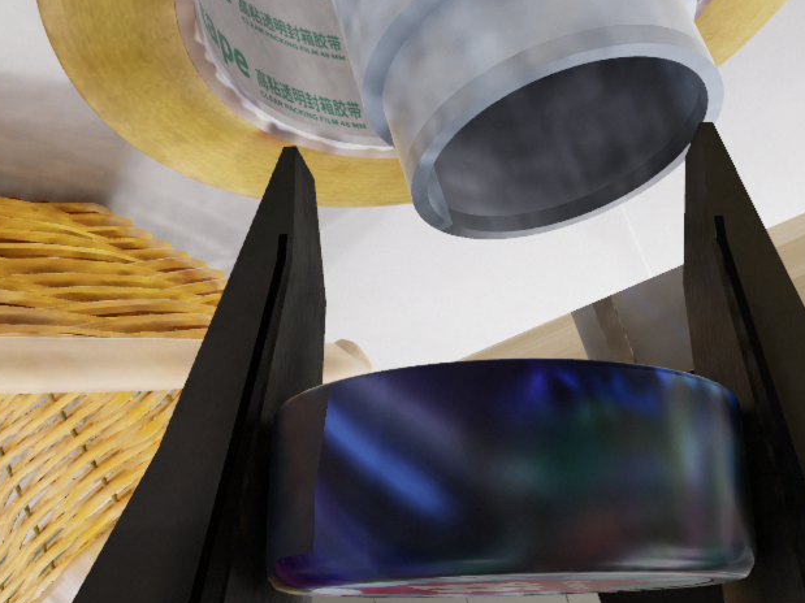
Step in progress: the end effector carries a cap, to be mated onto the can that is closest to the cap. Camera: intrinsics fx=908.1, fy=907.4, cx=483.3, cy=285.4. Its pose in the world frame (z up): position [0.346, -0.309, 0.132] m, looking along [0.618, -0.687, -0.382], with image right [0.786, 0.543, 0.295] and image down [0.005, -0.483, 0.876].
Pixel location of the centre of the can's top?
[568, 155]

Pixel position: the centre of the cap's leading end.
[505, 420]

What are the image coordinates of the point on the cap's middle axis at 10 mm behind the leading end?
[508, 514]

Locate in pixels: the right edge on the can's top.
[725, 96]

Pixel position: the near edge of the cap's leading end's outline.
[458, 358]

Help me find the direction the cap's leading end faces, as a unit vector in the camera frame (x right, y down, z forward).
[-0.03, -0.93, 0.36]

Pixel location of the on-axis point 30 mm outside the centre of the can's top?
[659, 379]

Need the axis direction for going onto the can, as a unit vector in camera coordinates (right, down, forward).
[-0.29, -0.88, 0.38]

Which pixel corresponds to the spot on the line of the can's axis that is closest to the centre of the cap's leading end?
[656, 372]

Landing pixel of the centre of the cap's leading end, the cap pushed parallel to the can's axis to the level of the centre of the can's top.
[432, 195]

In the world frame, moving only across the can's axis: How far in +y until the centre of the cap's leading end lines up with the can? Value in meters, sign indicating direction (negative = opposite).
0.011

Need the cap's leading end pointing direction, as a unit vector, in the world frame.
[0.20, 0.19, -0.96]

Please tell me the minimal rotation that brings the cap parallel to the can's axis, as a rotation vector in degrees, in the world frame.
[-11, 11, 0]

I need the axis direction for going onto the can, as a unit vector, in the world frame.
[0.00, 0.00, -1.00]

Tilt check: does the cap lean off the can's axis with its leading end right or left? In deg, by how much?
15.9° right

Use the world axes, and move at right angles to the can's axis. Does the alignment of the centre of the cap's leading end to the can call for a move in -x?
No
